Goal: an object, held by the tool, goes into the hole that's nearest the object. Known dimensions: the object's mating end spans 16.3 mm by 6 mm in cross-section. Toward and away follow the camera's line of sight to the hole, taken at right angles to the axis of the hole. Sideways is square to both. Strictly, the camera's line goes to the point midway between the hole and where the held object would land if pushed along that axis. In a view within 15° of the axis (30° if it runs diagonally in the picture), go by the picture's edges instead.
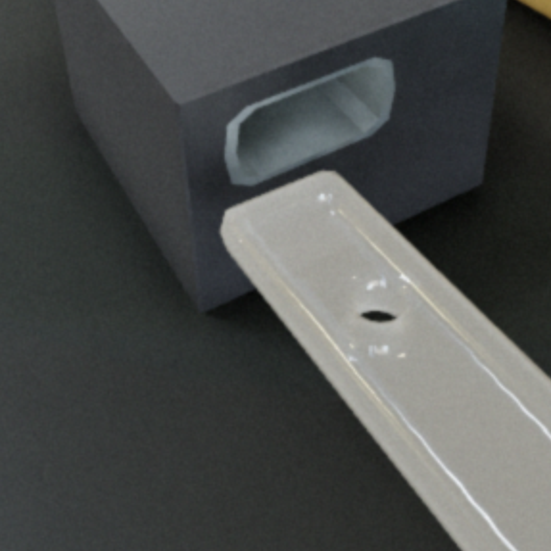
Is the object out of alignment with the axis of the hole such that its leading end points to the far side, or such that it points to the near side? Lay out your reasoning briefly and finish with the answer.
If it were straight, the object would be seen about 53° from end-on
It's seen about 49° from end-on
Its back end leans 53 - 49 = 4° to the near side, so its leading end points to the far side
=> far side
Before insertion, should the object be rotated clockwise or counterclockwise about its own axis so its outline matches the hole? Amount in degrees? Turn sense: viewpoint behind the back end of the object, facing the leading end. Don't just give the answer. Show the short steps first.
Across its leading end, its midline runs from [214, 225] to [331, 178]
Matched to the hole, that would run from [214, 228] to [331, 176]
So it's rolled about 3° clockwise
=> counterclockwise, 3°
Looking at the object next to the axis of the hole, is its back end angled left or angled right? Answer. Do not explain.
right
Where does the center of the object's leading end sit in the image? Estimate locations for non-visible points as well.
[274, 201]
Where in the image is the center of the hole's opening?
[312, 121]
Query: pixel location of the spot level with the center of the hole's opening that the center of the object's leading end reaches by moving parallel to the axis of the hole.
[244, 163]
